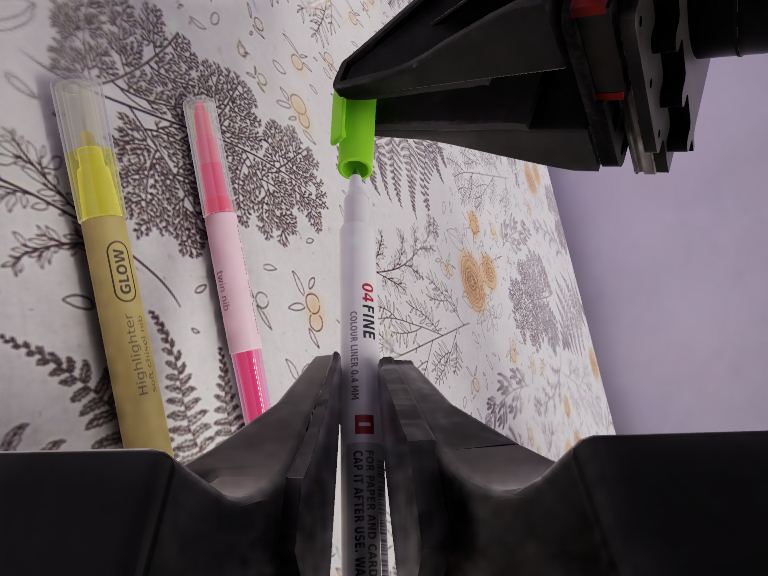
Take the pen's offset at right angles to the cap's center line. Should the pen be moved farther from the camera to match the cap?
Yes
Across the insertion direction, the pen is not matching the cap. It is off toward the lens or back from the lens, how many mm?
Toward the lens, 4.3 mm.
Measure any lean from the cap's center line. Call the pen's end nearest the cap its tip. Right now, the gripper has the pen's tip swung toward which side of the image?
Left
